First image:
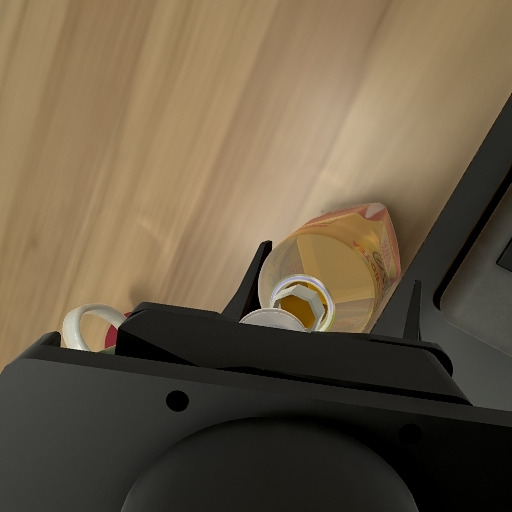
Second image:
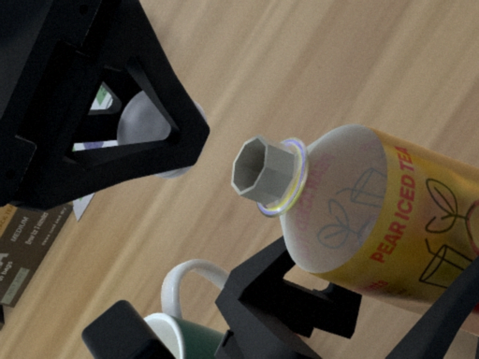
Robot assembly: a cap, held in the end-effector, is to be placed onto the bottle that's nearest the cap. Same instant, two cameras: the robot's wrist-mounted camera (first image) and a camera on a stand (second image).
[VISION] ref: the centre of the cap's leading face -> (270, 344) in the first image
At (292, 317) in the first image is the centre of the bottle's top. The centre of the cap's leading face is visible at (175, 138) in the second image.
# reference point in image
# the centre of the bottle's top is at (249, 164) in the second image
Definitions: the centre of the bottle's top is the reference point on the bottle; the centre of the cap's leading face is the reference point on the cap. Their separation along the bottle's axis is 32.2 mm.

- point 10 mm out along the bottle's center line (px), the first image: (286, 324)
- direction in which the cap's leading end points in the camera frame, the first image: [0.03, -0.21, 0.98]
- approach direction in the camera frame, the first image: [0.34, -0.19, 0.92]
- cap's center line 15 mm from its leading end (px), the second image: (146, 126)
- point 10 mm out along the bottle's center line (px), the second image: (227, 156)
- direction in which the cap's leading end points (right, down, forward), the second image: [0.62, 0.25, 0.74]
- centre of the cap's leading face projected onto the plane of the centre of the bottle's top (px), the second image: (248, 166)
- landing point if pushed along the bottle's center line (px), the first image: (292, 318)
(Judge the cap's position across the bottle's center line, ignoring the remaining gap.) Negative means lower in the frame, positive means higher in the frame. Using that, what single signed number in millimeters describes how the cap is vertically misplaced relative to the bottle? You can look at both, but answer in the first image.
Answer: -1 mm
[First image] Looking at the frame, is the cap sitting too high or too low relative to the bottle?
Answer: Too low
